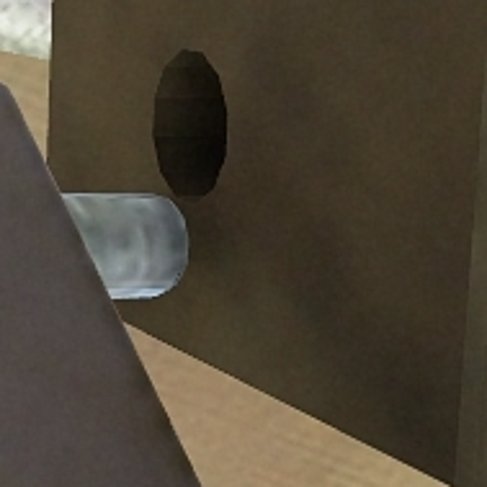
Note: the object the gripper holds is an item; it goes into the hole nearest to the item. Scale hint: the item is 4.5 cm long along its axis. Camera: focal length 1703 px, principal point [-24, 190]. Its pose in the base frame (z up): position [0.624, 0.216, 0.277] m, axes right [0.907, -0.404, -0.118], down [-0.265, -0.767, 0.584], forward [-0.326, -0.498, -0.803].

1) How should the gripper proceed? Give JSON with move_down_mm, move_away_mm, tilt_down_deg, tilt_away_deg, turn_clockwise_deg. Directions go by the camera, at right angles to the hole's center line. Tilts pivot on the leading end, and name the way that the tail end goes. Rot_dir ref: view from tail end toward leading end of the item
{"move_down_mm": -5.5, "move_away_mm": 0.3, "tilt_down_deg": 2, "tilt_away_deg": 10, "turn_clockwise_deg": 0}

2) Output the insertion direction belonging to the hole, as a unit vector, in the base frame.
[0.73, -0.53, -0.43]

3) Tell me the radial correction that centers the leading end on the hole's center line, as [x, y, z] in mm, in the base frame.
[1.1, 4.2, -3.4]

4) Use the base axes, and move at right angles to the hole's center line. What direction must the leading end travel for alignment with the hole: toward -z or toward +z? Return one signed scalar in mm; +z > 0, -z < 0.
-3.4

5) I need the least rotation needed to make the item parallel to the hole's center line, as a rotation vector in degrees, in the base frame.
[-1, -7, 7]

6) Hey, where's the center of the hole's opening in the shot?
[188, 126]

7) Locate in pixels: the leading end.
[162, 244]

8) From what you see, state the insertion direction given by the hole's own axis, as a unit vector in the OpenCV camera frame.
[0.93, -0.04, 0.37]

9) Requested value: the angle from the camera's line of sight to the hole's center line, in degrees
61°

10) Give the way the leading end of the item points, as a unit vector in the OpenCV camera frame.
[0.85, 0.00, 0.53]

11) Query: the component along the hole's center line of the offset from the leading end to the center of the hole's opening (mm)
1.8 mm

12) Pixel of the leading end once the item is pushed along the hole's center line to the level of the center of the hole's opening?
[196, 242]
